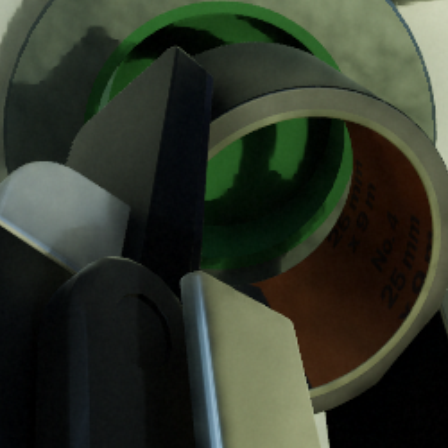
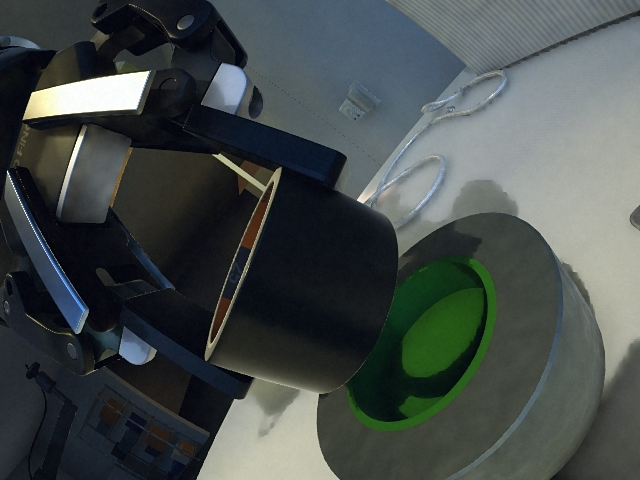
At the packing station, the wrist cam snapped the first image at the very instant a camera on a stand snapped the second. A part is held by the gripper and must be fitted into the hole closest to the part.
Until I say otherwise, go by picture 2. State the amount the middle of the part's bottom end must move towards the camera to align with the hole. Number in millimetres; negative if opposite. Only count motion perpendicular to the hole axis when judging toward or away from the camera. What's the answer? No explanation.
-3
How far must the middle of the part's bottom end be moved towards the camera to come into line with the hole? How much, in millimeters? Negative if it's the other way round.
-3
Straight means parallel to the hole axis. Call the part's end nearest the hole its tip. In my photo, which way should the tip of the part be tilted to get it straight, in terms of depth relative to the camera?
Toward the camera
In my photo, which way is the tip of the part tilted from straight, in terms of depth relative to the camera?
Away from the camera
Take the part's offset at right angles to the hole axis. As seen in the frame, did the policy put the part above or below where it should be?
Below
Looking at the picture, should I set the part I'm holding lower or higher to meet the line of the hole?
higher
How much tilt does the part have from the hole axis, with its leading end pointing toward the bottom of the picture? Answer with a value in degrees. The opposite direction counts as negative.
-13
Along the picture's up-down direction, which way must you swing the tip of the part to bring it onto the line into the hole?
Downward
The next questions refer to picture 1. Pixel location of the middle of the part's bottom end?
[246, 177]
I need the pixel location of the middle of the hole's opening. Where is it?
[220, 137]
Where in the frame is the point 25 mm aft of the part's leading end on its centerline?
[300, 258]
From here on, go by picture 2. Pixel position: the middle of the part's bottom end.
[338, 299]
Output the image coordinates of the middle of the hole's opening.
[411, 336]
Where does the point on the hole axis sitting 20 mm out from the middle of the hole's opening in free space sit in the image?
[358, 300]
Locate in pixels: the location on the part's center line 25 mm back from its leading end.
[240, 262]
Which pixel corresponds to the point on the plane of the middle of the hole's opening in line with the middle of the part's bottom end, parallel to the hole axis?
[411, 348]
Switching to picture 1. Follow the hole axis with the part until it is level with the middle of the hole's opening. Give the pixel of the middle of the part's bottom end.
[239, 131]
